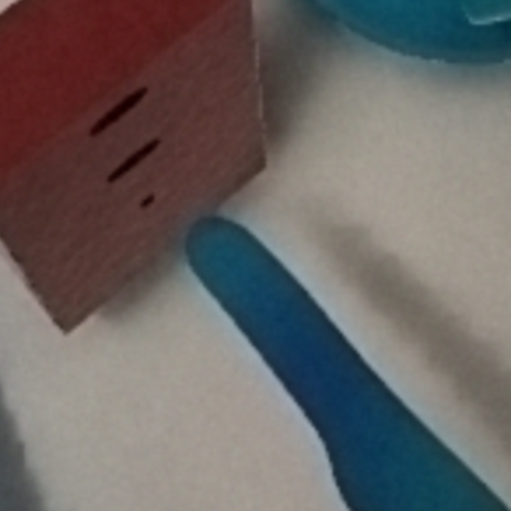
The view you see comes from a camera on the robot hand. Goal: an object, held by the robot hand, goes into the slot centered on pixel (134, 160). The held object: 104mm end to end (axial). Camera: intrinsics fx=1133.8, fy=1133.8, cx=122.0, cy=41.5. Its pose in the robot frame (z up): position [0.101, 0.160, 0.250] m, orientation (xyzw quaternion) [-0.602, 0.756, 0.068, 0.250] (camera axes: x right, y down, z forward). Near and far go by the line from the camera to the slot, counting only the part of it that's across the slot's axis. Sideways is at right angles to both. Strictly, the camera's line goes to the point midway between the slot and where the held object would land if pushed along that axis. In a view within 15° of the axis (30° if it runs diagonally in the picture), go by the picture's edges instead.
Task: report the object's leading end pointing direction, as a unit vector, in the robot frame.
[0.74, 0.57, -0.36]

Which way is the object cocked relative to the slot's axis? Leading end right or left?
Right

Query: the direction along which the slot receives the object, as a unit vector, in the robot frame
[0.82, 0.57, 0.00]

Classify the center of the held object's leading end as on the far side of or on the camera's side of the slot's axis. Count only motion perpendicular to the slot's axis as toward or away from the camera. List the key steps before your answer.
Leading end at (198, 224), slot at (134, 160)
Gap along the axis ≈ 21.1 mm
Pushed straight in, it lands at (121, 142)
Its miss has a component of 21.1 px towards the camera
Scale that way ≈ 2.22 px/mm
Offset = 21.1 / 2.22 = 9.5 mm
=> Camera's side

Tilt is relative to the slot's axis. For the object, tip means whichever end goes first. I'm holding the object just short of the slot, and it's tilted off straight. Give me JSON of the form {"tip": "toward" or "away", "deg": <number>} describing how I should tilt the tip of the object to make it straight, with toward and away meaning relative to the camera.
{"tip": "toward", "deg": 21}

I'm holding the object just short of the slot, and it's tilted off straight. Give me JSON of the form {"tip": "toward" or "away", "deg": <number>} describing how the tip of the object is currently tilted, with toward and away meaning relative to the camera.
{"tip": "away", "deg": 21}
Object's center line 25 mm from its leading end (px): (278, 320)
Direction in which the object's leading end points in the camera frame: [-0.45, -0.47, 0.76]
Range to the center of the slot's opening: 21.4 cm
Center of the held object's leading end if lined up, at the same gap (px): (208, 239)
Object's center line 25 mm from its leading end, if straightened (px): (299, 333)
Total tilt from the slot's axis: 21°
